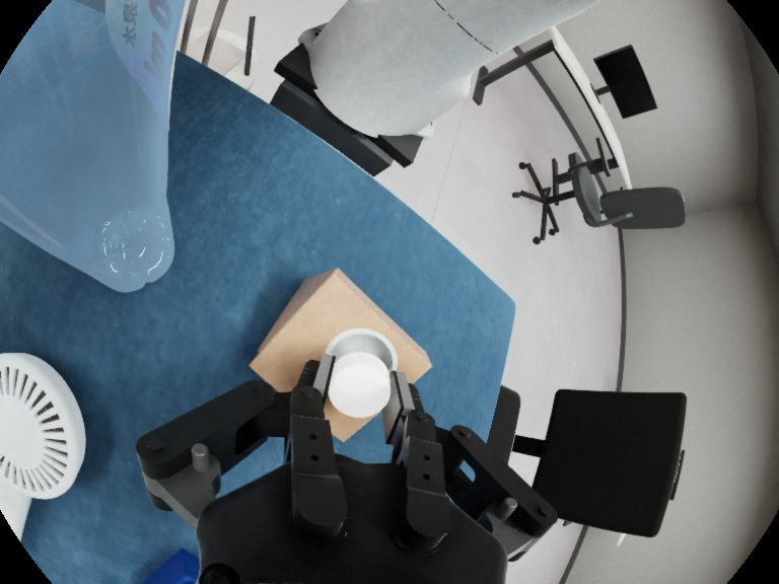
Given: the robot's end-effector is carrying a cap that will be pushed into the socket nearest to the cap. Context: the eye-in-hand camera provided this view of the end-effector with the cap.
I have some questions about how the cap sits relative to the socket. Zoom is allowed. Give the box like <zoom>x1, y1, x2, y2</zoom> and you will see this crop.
<zoom>330, 320, 450, 440</zoom>
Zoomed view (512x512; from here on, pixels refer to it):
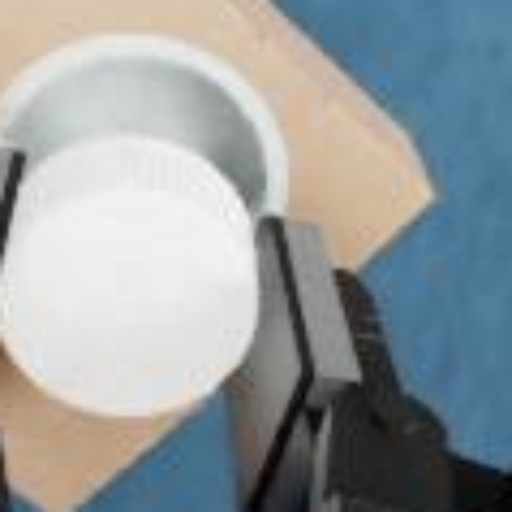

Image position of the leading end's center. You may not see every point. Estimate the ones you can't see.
(126, 252)

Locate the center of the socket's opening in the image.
(131, 183)

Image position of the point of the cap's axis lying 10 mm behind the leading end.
(126, 290)

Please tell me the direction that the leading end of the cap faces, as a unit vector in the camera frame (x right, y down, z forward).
[-0.08, -0.19, 0.98]

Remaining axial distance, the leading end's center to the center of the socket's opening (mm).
17.0 mm

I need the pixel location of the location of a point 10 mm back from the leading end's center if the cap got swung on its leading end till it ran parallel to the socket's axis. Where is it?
(123, 291)

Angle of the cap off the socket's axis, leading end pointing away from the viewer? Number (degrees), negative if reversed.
0.9

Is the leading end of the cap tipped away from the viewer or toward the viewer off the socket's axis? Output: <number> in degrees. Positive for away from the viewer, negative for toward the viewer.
0.9

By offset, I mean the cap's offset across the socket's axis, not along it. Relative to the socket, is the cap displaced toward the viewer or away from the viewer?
Away from the viewer

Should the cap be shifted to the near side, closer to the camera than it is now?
Yes

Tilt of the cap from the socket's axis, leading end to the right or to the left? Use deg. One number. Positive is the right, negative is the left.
-1.4

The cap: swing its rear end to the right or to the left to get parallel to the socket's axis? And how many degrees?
1.4 degrees left
